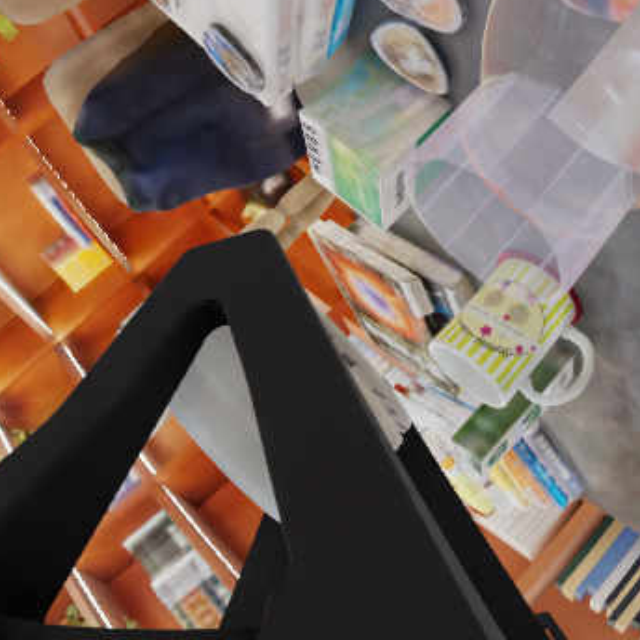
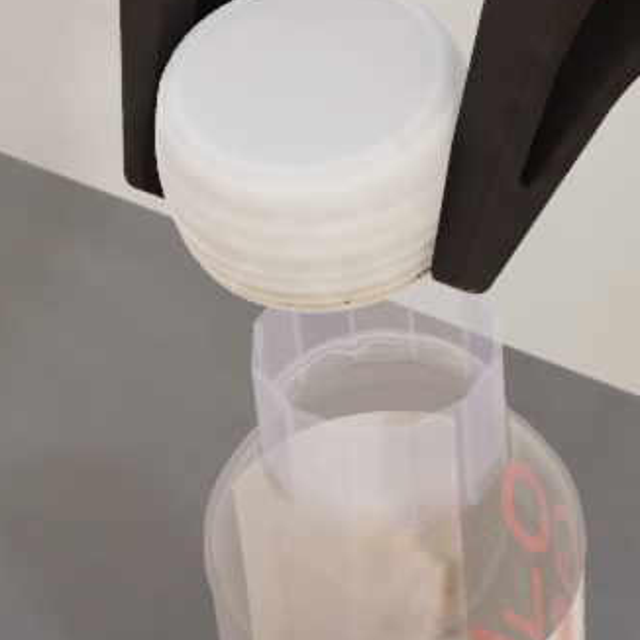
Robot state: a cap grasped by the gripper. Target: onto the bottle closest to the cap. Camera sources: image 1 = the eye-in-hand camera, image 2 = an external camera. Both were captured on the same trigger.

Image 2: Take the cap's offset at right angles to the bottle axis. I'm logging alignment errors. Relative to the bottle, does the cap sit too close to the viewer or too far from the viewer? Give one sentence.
It sits too close to the viewer.
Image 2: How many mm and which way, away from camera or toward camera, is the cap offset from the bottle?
4.3 mm toward the camera.
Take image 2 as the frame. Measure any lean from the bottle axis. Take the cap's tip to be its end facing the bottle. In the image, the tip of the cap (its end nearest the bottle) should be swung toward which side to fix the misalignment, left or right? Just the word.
left
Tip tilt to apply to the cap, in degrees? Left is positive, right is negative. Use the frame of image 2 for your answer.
+2°
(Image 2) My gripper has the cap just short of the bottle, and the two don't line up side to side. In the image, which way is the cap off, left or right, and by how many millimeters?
Left, 4.9 mm
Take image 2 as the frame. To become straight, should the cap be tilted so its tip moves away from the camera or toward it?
It should be tilted so its tip moves toward the camera.
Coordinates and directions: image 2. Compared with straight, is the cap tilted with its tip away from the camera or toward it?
It's tilted with its tip away from the camera.
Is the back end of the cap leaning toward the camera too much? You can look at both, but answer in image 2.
Yes
